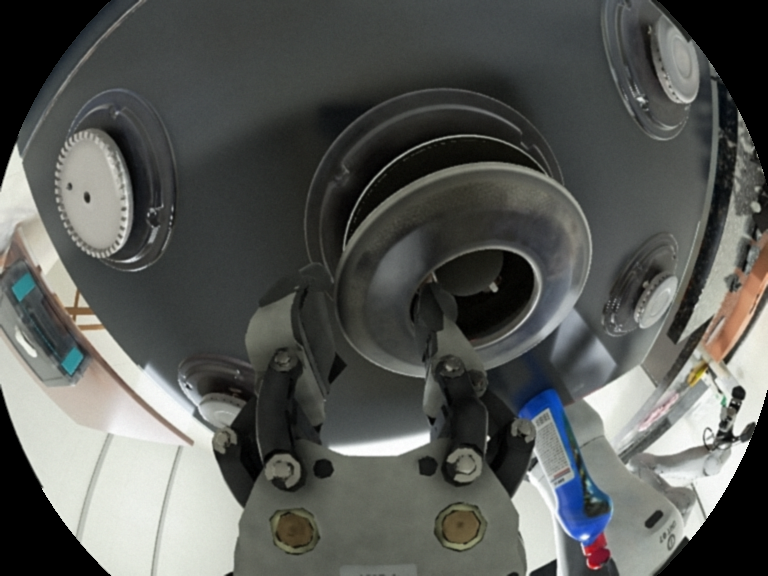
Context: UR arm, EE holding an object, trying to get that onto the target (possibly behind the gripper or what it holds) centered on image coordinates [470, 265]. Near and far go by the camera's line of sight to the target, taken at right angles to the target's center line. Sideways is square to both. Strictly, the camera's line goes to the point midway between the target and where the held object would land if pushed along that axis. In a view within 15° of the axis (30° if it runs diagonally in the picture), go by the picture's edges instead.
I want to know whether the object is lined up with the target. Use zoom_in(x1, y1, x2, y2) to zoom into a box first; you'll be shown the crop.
zoom_in(290, 100, 680, 490)
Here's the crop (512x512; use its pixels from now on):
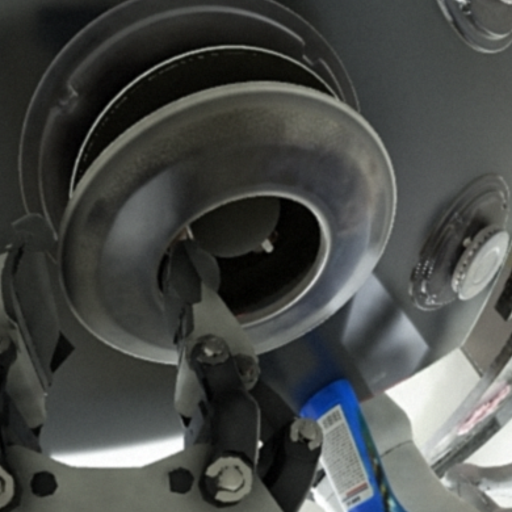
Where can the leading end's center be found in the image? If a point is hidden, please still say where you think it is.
[242, 263]
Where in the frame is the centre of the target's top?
[236, 217]
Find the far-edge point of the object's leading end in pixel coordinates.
[288, 337]
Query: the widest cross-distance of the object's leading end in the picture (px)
350
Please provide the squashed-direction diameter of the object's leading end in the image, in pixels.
261
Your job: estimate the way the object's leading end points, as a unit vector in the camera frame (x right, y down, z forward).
[-0.05, -0.65, 0.76]
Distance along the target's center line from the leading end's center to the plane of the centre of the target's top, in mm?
20.3 mm
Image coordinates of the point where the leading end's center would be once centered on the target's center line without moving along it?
[255, 245]
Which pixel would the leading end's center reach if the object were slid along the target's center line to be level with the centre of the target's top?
[226, 234]
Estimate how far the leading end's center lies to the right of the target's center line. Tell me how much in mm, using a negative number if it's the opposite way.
-7.6
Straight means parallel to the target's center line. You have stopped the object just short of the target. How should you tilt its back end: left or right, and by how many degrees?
Right, 5.0°
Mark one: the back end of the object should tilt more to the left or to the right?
right
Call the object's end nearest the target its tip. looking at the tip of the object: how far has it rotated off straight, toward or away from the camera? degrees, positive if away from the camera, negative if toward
-4.3°
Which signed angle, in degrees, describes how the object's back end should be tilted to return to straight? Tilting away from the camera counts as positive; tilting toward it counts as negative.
-4.3°
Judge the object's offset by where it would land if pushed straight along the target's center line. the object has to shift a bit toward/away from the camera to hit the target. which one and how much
toward, 4.5 mm
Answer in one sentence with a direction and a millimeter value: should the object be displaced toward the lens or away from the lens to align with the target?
It should be displaced 4.5 mm toward the lens.
